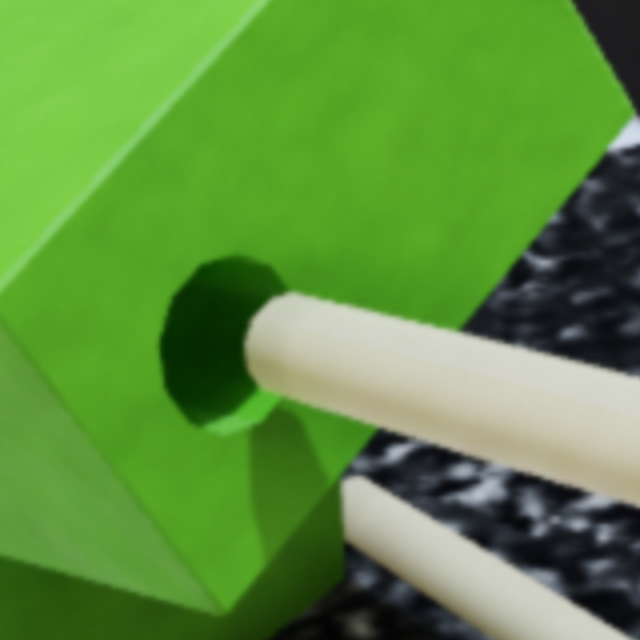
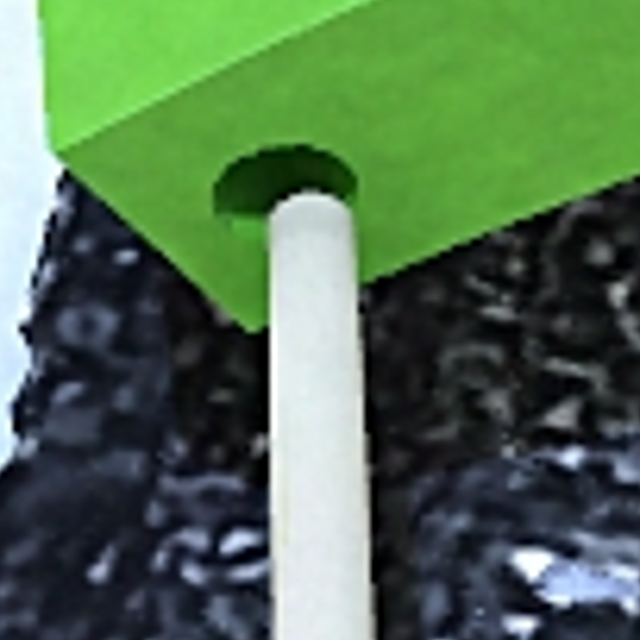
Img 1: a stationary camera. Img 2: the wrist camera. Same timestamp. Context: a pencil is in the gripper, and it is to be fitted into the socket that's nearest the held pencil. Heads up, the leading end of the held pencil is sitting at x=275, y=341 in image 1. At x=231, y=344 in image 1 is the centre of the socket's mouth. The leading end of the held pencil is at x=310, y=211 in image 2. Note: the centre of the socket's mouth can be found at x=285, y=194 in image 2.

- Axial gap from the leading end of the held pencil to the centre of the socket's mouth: 0.0026 m
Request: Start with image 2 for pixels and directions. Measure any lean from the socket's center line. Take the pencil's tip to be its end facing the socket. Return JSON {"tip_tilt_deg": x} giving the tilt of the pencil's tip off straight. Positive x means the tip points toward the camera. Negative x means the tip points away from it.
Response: {"tip_tilt_deg": 2}
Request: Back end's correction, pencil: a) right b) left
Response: a
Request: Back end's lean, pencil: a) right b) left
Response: b
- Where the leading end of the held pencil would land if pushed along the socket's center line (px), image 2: x=307, y=192
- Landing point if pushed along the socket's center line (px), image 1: x=252, y=337
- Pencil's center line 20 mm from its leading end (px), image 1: x=449, y=389
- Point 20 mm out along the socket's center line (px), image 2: x=307, y=347
